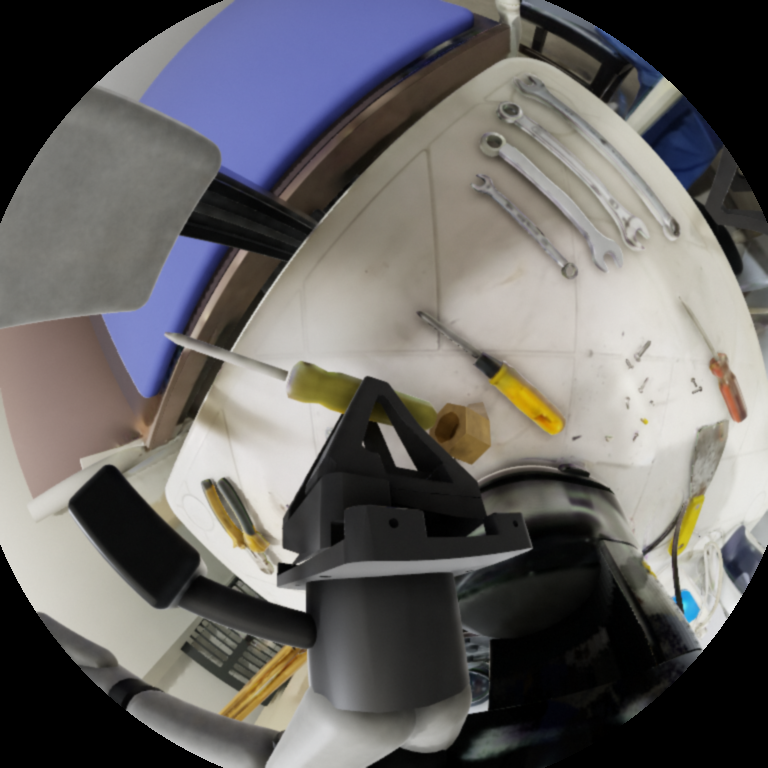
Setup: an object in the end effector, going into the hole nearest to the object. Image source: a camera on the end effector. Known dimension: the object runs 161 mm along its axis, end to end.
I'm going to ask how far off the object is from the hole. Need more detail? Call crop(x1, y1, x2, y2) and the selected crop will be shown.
crop(310, 300, 490, 480)
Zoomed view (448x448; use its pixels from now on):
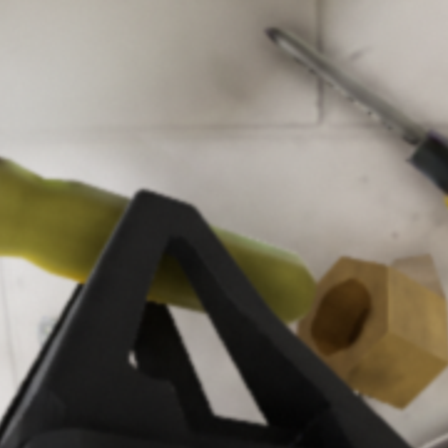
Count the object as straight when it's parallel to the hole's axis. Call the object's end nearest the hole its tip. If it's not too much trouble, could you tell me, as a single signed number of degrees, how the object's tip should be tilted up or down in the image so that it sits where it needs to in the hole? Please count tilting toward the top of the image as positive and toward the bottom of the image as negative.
-9°
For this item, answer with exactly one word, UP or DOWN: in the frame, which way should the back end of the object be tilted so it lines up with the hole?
UP
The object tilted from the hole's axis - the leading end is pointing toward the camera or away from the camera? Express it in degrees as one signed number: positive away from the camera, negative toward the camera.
-4
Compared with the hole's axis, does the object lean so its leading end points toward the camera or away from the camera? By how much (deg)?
toward, 4 degrees
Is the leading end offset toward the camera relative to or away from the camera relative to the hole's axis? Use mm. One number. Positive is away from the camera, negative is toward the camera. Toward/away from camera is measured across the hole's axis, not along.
0
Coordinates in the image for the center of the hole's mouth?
(340, 316)
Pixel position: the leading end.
(302, 296)
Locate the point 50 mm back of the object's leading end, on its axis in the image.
(119, 242)
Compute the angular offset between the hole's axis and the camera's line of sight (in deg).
48 degrees
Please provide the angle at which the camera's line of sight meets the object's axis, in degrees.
56 degrees
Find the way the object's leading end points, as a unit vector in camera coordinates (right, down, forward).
[0.88, 0.29, 0.39]
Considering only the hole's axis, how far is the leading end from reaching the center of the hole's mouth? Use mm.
14 mm
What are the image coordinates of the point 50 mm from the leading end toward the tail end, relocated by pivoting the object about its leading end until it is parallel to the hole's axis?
(139, 211)
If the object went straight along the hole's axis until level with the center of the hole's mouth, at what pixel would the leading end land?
(340, 316)
